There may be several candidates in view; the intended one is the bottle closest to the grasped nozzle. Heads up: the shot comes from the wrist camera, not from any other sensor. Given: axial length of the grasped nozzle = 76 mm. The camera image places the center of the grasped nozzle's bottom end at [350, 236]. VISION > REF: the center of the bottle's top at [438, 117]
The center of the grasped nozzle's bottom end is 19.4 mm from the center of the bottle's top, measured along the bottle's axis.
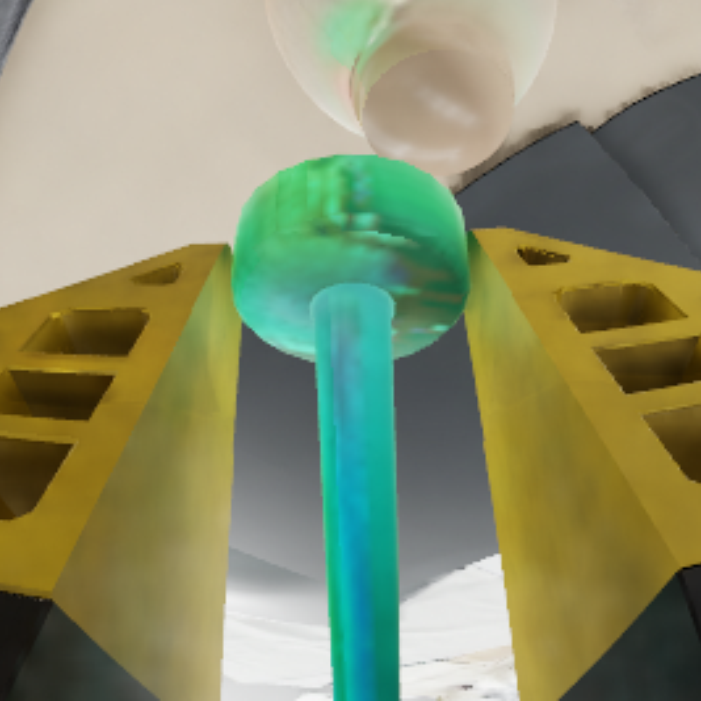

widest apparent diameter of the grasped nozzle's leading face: 228 px
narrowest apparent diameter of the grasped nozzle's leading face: 154 px
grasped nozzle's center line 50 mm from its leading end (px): [357, 590]
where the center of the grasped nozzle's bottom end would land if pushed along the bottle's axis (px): [348, 153]
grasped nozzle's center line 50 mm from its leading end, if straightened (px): [355, 580]

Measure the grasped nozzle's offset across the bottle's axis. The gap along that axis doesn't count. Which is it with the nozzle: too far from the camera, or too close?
Too far from the camera, 5.0 mm.

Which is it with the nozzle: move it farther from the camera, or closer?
Move it closer to the camera, 5.0 mm.

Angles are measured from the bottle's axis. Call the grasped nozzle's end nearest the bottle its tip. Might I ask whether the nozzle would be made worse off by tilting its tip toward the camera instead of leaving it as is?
Yes

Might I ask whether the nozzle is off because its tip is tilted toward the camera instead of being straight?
Yes
